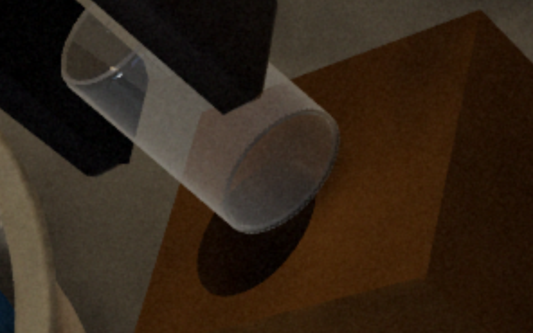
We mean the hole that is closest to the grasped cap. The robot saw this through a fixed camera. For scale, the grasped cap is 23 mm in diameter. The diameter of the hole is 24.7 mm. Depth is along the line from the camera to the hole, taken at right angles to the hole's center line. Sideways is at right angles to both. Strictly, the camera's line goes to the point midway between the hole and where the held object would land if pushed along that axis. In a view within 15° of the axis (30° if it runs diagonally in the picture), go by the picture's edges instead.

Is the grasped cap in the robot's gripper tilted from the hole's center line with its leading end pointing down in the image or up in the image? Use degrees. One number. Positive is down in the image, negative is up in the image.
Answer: 2
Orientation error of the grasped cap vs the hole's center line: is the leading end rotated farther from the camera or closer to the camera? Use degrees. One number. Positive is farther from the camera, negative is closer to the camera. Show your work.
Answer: If it were straight, the grasped cap would be seen about 58° from end-on
It's seen about 57° from end-on
Its rear end leans 58 - 57 = 1° closer to the camera, so its leading end points farther from the camera
So: 1
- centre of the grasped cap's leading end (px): [280, 170]
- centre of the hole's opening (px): [255, 227]
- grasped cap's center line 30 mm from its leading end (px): [146, 54]
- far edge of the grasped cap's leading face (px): [248, 146]
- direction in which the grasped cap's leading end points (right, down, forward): [0.55, 0.50, 0.67]
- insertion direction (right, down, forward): [0.58, 0.49, 0.66]
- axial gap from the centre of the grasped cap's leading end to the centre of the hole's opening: 2.2 mm
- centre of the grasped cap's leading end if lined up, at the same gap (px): [245, 219]
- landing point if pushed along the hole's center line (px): [290, 178]
